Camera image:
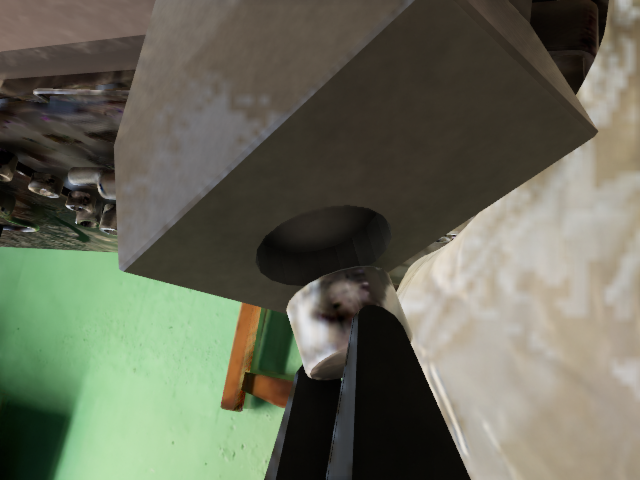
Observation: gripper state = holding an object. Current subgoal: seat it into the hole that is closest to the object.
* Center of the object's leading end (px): (337, 291)
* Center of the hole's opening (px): (324, 249)
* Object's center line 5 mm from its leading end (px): (346, 318)
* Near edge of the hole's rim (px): (314, 209)
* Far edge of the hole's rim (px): (333, 281)
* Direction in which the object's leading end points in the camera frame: [-0.31, -0.84, 0.45]
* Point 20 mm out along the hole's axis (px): (354, 361)
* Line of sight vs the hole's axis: 58 degrees
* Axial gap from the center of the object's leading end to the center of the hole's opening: 5.0 mm
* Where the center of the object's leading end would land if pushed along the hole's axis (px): (330, 266)

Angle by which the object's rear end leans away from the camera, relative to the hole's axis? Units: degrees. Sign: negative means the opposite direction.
6

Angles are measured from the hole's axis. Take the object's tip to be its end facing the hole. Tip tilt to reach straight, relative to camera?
6° away from the camera.

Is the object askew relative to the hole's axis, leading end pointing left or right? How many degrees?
5 degrees left

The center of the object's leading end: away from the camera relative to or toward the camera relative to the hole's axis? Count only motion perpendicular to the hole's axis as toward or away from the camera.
Away

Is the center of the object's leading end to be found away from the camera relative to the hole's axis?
Yes
